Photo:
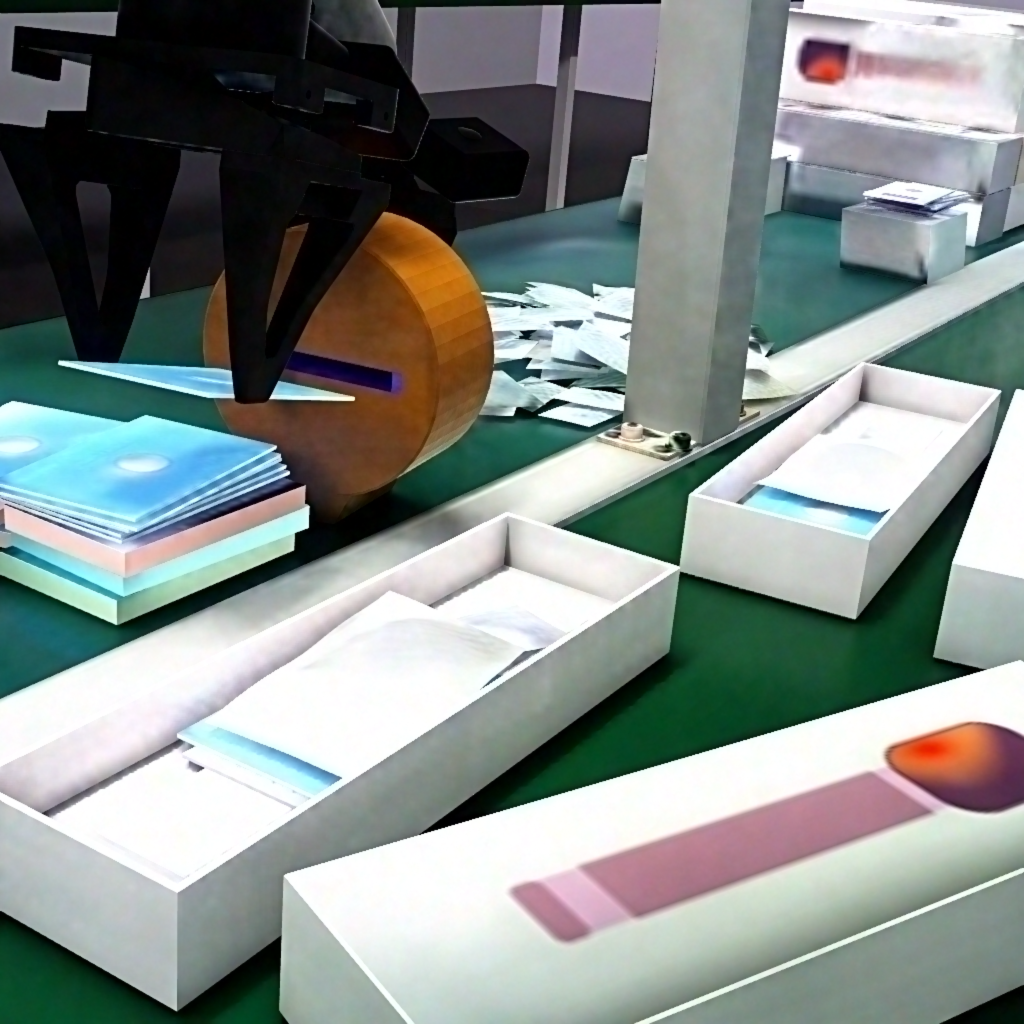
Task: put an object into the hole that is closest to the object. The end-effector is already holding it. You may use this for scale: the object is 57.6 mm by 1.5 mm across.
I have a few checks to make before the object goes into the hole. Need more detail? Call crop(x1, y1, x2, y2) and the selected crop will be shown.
crop(10, 200, 460, 650)
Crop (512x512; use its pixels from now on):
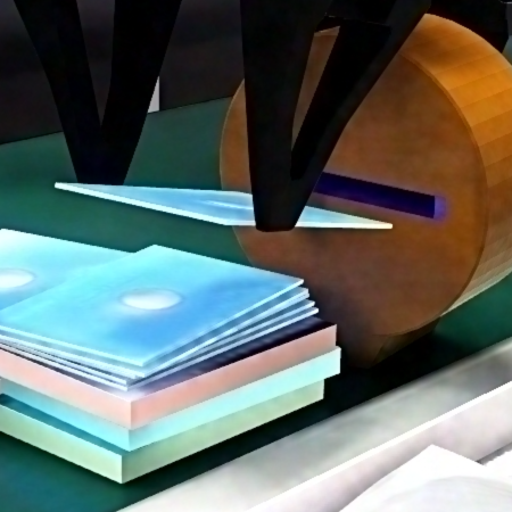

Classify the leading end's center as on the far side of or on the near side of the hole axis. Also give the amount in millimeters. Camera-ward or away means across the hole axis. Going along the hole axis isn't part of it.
3.3 mm to the near side

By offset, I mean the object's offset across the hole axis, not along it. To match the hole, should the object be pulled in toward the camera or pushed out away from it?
Pushed out

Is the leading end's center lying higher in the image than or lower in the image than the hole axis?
Lower

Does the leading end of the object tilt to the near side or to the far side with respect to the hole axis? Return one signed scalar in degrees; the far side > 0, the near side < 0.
6

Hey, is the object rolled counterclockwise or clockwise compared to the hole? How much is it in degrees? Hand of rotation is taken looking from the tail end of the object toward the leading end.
1° counterclockwise
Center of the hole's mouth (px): (349, 188)
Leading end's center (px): (313, 209)
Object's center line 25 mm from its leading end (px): (268, 208)
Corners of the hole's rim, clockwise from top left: (266, 159), (435, 196), (434, 218), (266, 181)
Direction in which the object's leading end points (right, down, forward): [0.42, -0.05, 0.91]
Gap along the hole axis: 27.2 mm
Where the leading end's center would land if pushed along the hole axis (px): (359, 190)
